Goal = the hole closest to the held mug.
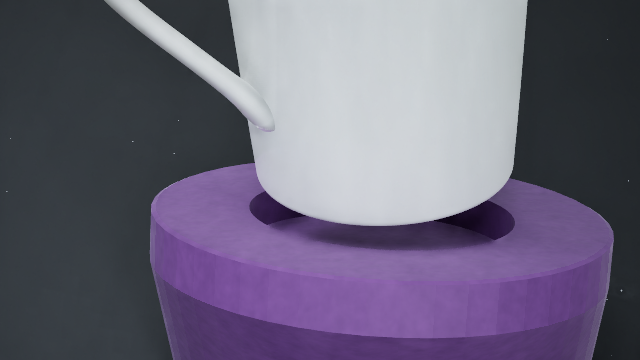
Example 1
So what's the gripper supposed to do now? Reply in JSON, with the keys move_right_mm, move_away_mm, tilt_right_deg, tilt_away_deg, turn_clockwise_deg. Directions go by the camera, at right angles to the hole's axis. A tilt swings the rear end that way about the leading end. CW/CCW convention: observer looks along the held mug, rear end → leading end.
{"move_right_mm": 0.1, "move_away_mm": -3.3, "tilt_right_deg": 5, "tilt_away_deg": 13, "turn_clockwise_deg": 0}

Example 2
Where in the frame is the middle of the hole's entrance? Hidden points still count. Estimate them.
[381, 212]

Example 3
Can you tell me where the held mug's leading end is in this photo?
[384, 165]

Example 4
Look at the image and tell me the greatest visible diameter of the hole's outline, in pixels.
266 px

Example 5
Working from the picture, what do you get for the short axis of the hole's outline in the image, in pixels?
69 px

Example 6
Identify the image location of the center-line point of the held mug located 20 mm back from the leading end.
[382, 98]

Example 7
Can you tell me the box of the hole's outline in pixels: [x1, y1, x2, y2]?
[249, 179, 514, 250]

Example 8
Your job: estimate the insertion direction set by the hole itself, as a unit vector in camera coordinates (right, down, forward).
[-0.05, 0.97, 0.24]

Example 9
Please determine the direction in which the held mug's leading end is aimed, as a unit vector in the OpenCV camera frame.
[0.05, 0.89, 0.46]

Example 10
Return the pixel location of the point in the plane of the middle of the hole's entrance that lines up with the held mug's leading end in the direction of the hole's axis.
[381, 208]

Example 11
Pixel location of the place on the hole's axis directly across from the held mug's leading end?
[384, 168]

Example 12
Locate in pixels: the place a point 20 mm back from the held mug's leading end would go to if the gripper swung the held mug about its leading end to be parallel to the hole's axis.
[389, 93]

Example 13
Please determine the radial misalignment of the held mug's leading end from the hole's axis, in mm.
3 mm
